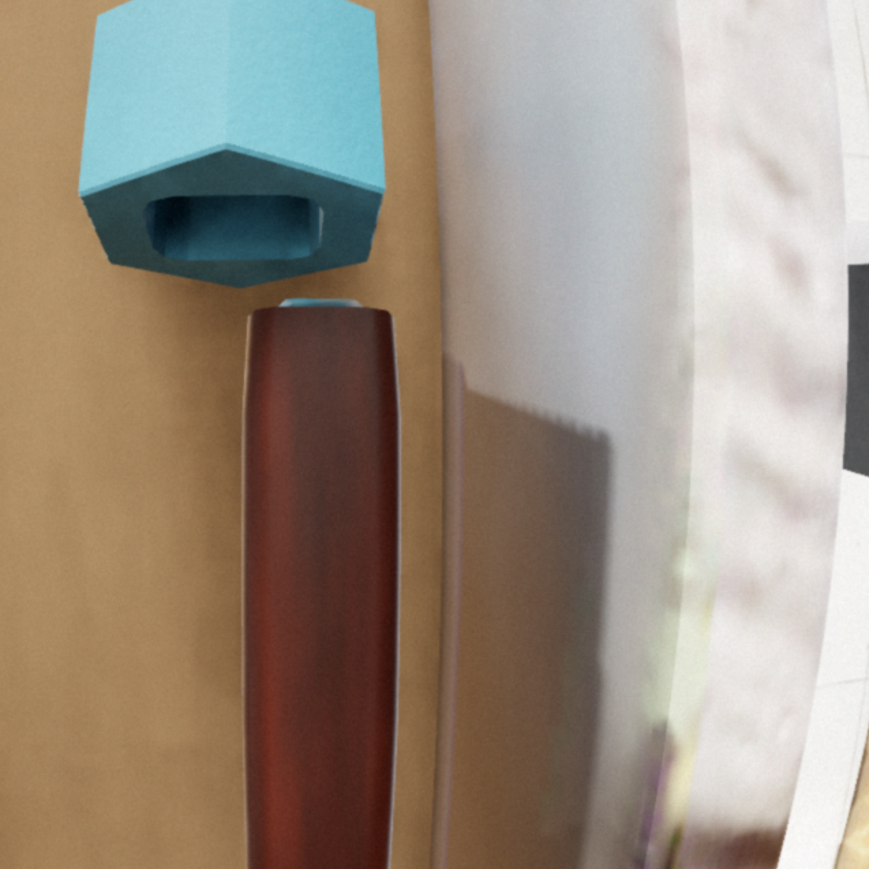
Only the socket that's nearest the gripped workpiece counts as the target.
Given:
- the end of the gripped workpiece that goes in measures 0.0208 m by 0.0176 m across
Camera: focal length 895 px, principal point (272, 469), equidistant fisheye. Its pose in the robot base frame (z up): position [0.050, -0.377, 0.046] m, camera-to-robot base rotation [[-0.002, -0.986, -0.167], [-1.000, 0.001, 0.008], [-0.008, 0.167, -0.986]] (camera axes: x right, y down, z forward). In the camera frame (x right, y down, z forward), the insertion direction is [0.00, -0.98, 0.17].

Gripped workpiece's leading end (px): (320, 308)
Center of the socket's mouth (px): (234, 230)
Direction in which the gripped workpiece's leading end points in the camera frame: [0.01, -0.98, 0.18]
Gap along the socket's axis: 8 mm
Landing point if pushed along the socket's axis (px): (319, 254)
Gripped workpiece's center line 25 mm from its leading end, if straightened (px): (322, 481)

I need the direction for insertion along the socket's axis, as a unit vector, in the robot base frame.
[0.94, 0.00, -0.34]

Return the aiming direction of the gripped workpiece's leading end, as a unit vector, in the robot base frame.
[0.94, -0.01, -0.34]

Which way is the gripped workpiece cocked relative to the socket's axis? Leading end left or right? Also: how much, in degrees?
Right, 1°

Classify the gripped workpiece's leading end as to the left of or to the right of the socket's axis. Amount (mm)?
Right, 12 mm

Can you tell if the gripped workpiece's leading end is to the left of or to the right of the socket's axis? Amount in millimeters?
Right, 12 mm

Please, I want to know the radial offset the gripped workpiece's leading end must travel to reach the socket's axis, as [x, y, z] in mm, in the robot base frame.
[2.8, 11.9, 8.0]

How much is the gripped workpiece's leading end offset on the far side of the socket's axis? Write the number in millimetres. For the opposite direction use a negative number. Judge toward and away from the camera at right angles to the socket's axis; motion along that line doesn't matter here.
8

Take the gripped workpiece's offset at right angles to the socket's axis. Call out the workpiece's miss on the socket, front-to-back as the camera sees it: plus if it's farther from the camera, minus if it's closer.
+8 mm

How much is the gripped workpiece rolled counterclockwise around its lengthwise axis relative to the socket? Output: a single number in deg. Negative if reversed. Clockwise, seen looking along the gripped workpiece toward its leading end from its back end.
1

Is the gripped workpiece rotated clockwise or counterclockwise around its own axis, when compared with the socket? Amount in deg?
Counterclockwise, 1°
